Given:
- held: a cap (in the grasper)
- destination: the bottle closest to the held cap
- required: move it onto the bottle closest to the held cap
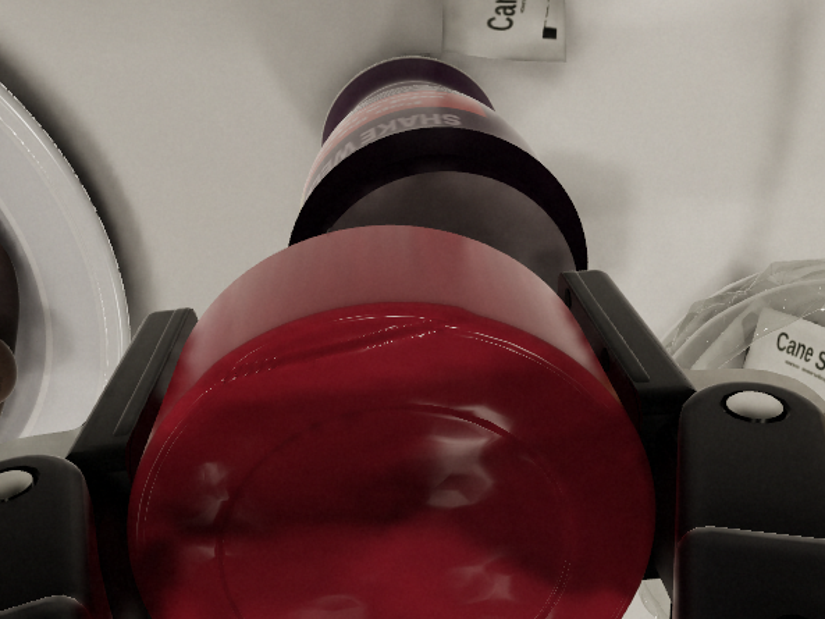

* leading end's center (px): (387, 428)
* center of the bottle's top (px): (442, 305)
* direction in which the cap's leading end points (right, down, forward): [-0.06, -0.40, 0.91]
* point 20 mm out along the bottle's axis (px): (454, 364)
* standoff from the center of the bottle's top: 35.2 mm
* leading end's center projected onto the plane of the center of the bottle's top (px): (383, 307)
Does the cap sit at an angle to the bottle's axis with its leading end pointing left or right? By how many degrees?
left, 1 degree
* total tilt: 1 degree
